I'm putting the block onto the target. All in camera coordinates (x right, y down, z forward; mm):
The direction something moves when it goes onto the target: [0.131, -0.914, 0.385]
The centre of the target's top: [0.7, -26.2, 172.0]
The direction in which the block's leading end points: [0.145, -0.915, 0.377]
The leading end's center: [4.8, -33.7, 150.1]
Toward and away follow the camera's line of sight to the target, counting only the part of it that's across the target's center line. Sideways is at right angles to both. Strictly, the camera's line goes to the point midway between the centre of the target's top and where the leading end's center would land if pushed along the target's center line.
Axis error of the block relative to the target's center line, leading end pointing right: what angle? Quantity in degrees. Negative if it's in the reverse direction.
1
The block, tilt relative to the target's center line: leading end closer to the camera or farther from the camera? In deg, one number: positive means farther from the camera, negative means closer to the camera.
0
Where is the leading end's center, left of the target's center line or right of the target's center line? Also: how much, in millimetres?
right, 2.7 mm
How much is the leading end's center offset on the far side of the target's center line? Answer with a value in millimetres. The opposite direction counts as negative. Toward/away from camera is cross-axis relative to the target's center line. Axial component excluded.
-23.3
